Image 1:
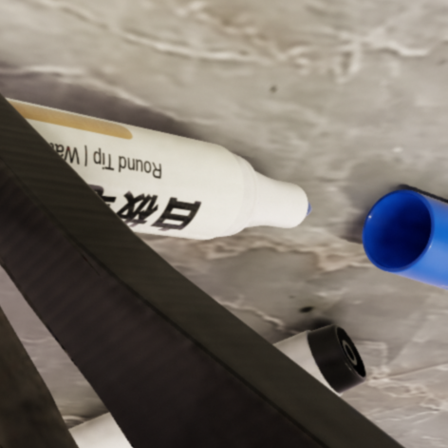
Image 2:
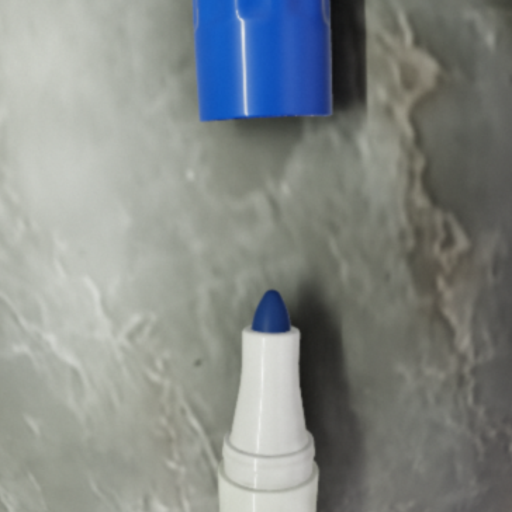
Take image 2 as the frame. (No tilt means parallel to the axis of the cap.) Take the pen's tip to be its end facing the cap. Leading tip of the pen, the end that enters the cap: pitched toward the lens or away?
Away
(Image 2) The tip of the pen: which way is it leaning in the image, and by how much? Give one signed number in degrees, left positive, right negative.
-4°
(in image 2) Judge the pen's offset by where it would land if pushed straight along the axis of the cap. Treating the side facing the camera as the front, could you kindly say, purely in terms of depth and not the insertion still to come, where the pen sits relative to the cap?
In front of it
